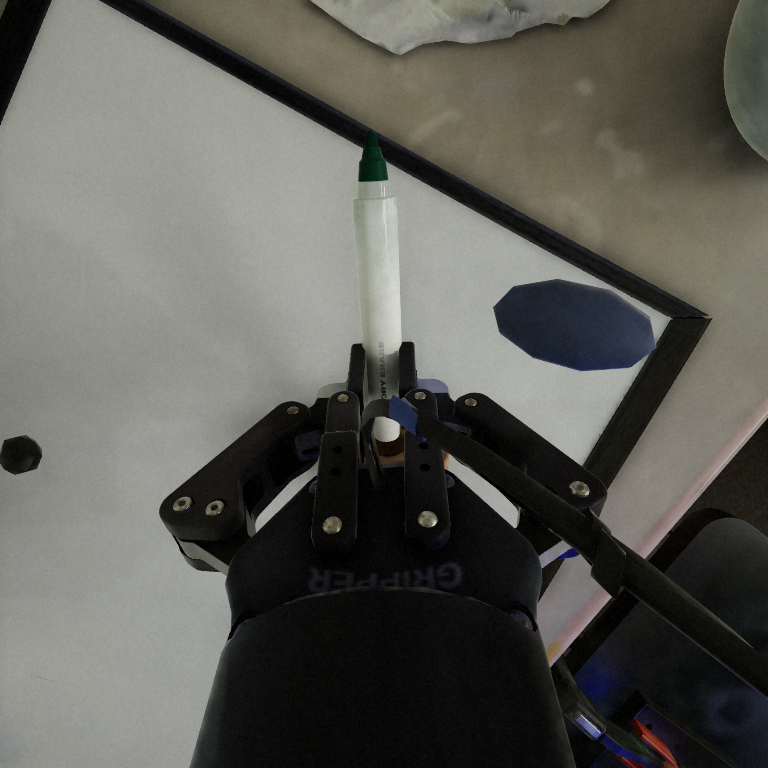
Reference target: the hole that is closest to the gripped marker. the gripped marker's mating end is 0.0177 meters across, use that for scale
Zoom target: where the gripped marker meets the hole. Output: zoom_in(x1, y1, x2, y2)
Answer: zoom_in(280, 310, 460, 490)
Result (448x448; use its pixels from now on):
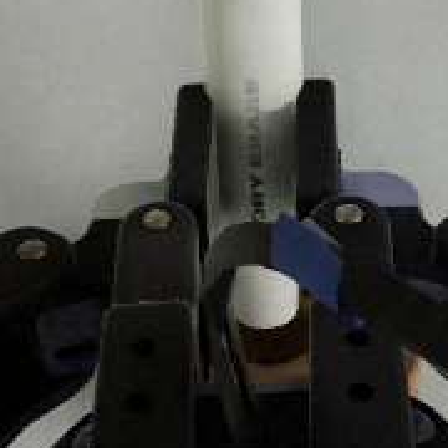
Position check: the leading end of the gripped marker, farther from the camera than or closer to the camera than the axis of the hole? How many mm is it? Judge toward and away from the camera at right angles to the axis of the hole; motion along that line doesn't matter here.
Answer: Farther, 3.4 mm
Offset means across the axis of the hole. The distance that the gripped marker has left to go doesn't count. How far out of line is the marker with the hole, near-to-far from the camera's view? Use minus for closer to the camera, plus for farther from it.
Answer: +3.4 mm
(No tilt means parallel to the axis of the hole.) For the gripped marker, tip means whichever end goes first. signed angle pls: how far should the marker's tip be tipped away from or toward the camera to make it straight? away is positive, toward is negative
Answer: +6.1°
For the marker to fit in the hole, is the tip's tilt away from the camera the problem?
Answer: No
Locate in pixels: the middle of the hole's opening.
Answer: (268, 330)
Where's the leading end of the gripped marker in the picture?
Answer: (265, 311)
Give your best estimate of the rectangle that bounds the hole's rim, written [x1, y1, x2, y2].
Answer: [219, 298, 318, 365]
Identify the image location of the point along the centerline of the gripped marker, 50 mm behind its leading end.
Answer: (253, 86)
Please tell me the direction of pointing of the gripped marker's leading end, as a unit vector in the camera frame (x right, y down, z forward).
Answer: [0.05, 0.88, 0.47]
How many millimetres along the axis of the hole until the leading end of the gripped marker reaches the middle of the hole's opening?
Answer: 2.2 mm
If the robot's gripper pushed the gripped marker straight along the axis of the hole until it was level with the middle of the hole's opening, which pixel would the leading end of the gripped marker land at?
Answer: (265, 319)
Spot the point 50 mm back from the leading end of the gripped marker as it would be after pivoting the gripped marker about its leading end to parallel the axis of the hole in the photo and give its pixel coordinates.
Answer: (253, 100)
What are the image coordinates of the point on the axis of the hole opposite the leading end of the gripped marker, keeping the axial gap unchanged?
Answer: (268, 322)
